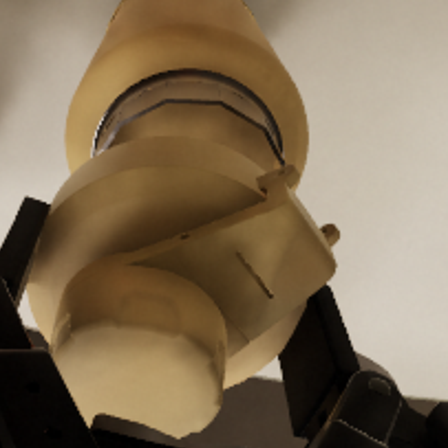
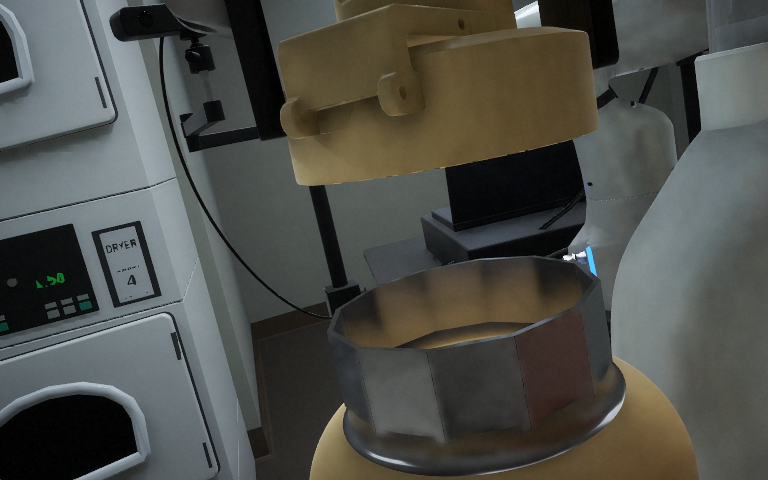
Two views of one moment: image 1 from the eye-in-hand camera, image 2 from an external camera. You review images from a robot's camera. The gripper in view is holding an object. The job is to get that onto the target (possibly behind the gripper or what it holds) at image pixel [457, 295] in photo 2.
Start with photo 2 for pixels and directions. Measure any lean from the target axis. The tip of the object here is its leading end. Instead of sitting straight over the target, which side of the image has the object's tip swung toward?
Left
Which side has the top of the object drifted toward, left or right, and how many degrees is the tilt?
Right, 2°
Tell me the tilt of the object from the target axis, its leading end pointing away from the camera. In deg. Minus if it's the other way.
0
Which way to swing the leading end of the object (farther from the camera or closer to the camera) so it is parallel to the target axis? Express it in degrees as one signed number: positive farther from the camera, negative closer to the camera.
0
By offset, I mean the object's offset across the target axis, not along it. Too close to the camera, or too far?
Too far.
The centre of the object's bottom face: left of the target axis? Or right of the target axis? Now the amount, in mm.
right, 3.2 mm
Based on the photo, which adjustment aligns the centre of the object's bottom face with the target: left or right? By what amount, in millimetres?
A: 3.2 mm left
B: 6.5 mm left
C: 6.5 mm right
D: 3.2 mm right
A
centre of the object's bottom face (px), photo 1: (169, 254)
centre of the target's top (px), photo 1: (189, 193)
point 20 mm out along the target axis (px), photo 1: (190, 223)
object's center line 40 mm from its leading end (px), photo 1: (162, 346)
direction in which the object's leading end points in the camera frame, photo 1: [0.06, -0.28, 0.96]
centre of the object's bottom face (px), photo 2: (443, 154)
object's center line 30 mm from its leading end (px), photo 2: (421, 21)
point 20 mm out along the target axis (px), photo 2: (440, 213)
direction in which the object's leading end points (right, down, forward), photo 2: [0.19, 0.96, 0.19]
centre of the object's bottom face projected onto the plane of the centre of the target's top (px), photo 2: (469, 286)
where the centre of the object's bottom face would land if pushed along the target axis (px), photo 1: (170, 201)
